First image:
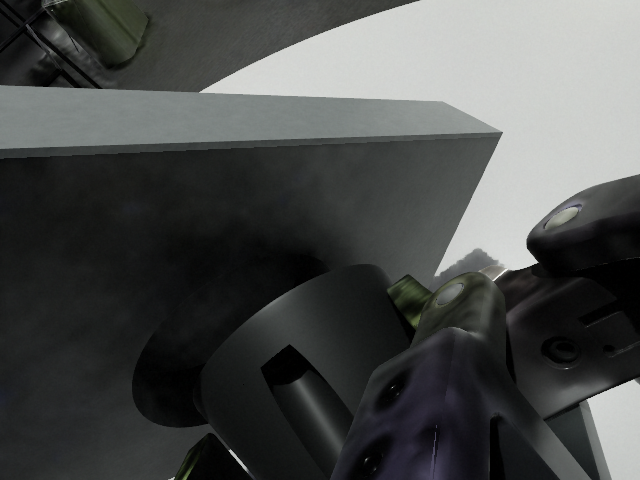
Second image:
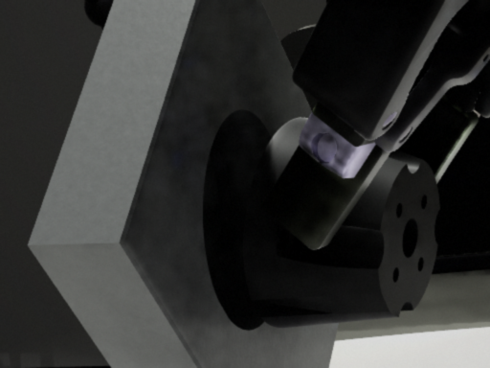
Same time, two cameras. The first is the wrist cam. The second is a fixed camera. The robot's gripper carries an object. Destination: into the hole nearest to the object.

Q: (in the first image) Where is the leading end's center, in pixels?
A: [299, 343]
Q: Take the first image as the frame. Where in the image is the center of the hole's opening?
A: [248, 346]
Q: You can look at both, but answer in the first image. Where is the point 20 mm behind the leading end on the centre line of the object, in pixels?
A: [340, 405]
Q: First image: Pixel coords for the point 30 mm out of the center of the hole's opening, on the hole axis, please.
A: [306, 431]
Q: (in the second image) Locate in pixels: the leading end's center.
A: [292, 222]
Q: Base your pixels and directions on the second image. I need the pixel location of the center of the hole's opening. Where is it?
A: [247, 219]
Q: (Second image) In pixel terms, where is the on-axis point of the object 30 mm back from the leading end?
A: [385, 234]
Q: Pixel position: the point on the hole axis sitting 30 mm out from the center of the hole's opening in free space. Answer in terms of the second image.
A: [344, 216]
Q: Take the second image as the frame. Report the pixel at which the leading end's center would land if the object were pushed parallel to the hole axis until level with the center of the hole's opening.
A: [262, 223]
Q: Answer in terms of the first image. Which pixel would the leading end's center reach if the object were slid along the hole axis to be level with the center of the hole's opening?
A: [281, 321]
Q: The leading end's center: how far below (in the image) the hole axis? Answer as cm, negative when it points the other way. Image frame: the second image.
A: +0.13
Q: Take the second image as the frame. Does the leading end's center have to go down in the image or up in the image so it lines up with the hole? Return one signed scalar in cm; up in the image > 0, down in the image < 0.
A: +0.13
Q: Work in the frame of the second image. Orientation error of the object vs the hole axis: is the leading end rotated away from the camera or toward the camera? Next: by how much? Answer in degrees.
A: Away, 5°
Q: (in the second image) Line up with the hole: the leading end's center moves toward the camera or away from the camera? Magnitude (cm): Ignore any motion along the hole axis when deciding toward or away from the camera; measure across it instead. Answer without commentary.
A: Toward, 1.17 cm
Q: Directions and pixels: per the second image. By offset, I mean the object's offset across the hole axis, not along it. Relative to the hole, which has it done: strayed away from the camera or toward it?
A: away
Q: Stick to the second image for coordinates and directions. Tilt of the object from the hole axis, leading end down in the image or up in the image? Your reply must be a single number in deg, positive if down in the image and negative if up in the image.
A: -8
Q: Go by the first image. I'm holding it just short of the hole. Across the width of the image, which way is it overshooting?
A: To the right.
